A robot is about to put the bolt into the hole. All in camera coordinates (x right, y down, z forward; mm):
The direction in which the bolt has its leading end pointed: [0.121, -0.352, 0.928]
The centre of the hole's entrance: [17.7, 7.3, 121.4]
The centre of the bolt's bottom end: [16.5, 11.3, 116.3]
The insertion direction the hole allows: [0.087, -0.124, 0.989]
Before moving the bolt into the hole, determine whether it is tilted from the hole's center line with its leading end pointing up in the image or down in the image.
up

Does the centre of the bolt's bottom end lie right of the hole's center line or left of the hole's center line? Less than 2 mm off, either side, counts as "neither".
neither

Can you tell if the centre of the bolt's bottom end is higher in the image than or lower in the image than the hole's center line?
lower

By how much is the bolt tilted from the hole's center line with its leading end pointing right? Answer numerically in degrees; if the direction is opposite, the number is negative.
2
